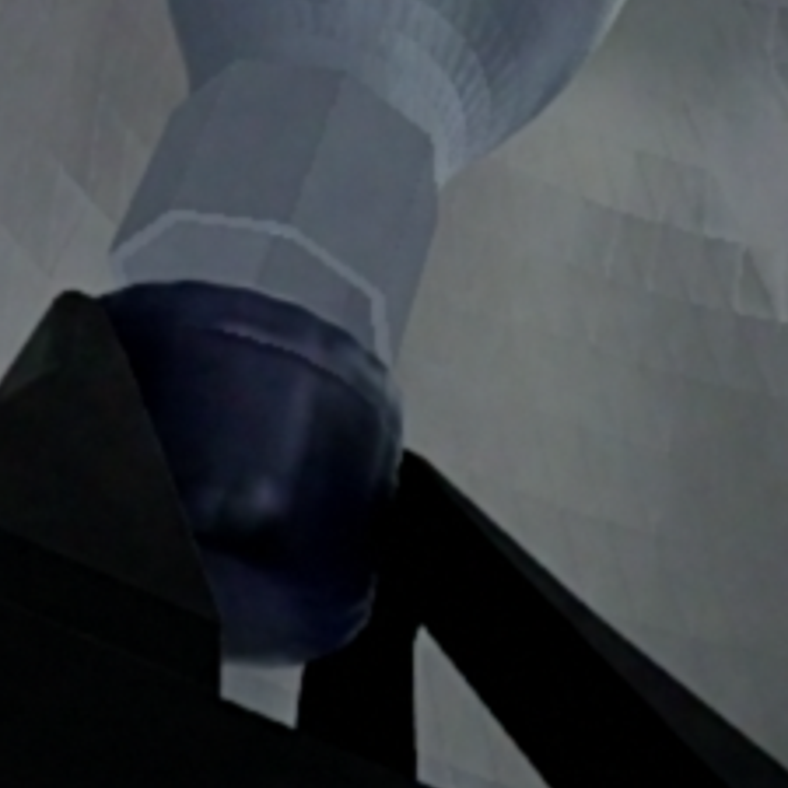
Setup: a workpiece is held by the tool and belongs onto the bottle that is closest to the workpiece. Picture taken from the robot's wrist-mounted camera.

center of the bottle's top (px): [250, 313]
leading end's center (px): [235, 368]
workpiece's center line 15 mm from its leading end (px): [199, 507]
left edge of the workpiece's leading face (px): [69, 320]
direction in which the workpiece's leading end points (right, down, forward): [0.22, -0.75, 0.62]
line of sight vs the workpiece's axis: 60°
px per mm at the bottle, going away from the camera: 6.2
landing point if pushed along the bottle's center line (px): [243, 345]
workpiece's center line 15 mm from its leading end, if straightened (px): [187, 497]
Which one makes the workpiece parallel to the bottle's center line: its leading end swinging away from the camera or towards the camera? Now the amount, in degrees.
away, 4°
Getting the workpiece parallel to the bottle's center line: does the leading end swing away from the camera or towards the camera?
away
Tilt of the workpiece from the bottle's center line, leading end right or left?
left
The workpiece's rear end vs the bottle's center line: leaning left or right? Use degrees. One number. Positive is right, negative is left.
5
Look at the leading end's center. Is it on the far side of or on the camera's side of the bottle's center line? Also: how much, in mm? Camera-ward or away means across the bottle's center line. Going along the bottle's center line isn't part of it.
far side, 5.4 mm
